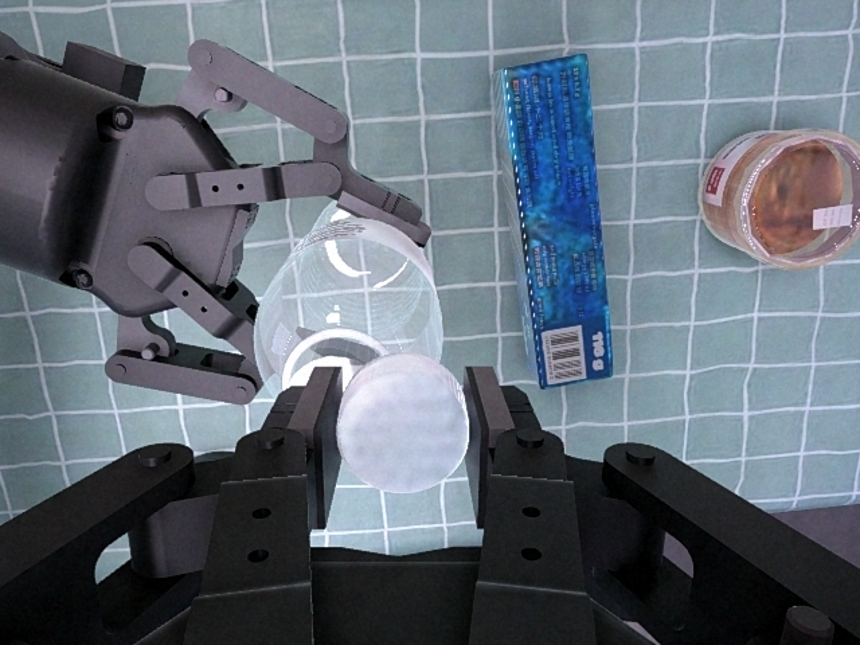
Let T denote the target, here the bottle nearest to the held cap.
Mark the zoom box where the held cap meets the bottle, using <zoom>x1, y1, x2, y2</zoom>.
<zoom>220, 260, 590, 630</zoom>
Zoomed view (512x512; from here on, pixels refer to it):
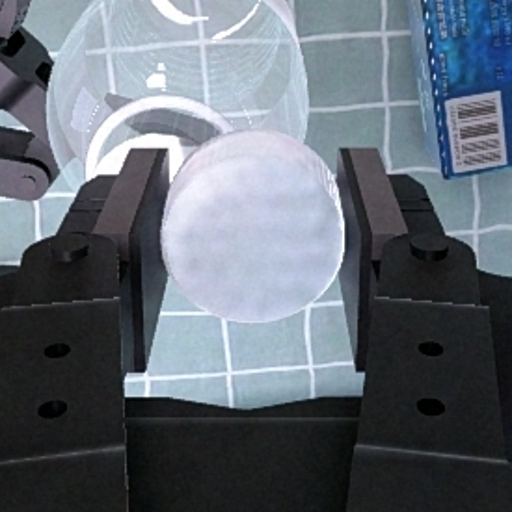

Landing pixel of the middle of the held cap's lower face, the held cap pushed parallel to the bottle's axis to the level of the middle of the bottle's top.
(253, 204)

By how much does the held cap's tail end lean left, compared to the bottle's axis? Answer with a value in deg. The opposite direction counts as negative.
+1

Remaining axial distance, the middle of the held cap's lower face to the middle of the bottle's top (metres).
0.0019 m

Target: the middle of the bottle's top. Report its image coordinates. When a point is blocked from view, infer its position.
(161, 202)

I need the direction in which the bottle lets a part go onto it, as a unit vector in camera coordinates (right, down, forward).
[-0.05, -0.30, 0.95]

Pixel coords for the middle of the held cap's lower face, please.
(253, 209)

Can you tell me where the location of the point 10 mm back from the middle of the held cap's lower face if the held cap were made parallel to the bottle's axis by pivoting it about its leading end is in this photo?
(254, 235)

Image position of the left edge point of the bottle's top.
(86, 196)

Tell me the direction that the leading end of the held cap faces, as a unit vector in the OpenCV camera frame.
[-0.04, -0.29, 0.96]
